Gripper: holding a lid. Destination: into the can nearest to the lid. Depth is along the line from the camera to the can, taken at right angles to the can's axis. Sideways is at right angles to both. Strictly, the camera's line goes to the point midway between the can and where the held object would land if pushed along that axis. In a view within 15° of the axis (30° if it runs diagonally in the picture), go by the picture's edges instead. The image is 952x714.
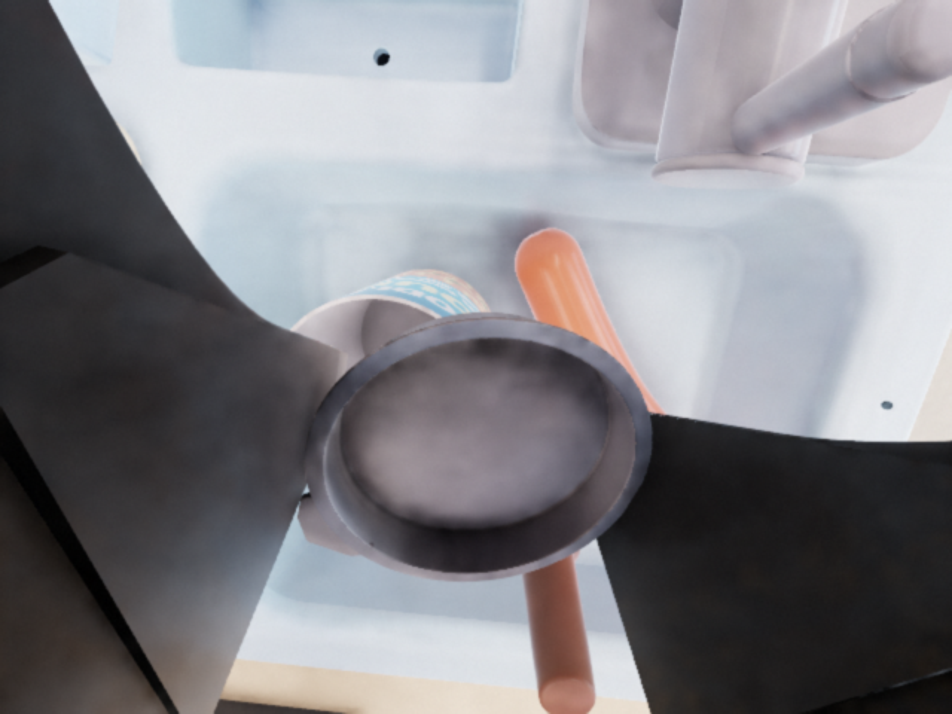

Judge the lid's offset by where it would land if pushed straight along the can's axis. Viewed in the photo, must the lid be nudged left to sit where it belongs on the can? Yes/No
Yes
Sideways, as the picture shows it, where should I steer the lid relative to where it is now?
Further left
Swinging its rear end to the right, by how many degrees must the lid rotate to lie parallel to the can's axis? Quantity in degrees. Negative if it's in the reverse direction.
-12.1
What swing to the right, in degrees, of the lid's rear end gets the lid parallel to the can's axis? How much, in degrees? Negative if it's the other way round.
-12.1
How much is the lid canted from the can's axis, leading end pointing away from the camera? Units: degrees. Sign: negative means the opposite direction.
-9.3
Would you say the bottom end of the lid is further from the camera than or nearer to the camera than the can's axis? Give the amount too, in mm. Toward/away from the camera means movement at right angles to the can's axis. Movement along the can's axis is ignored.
nearer, 13 mm
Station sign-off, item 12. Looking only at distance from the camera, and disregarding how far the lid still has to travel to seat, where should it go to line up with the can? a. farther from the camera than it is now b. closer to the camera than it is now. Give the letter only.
a
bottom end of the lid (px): (478, 437)
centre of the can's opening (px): (379, 408)
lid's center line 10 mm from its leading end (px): (482, 470)
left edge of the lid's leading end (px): (341, 402)
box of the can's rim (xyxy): [271, 298, 489, 504]
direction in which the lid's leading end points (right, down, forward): [-0.08, -0.49, 0.87]
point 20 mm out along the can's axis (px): (355, 443)
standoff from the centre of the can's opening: 21 mm
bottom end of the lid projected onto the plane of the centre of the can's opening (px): (481, 400)
